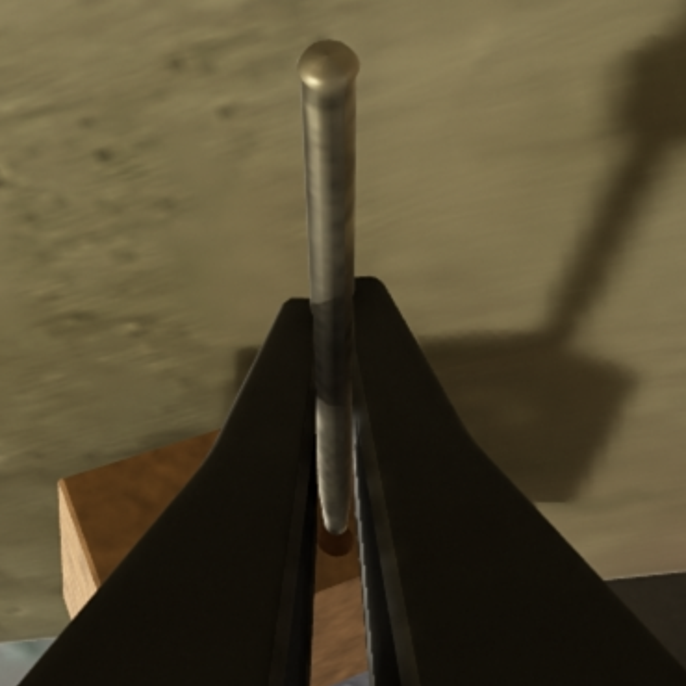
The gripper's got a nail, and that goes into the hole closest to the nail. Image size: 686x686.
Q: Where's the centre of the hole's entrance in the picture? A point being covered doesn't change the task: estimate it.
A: (335, 539)
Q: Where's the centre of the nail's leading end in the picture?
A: (336, 524)
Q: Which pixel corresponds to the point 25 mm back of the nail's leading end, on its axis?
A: (334, 448)
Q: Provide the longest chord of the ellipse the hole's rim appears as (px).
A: 39
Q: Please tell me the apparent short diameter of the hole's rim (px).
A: 33
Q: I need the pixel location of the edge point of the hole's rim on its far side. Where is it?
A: (339, 523)
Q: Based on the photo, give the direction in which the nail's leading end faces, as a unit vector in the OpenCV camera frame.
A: [0.10, 0.65, 0.75]
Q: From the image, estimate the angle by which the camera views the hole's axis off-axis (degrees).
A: 31.7
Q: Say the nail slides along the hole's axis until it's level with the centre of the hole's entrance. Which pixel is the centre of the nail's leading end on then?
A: (332, 538)
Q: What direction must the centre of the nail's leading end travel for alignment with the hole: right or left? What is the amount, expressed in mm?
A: 0.4 mm right
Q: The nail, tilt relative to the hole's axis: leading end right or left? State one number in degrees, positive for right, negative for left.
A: 6.2
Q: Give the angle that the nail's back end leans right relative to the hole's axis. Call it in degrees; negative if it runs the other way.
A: -6.2
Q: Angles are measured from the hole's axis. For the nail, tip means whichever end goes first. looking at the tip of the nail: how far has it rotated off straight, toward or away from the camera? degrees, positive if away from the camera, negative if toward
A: +11.0°
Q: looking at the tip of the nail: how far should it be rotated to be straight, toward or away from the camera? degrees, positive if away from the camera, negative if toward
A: -11.0°
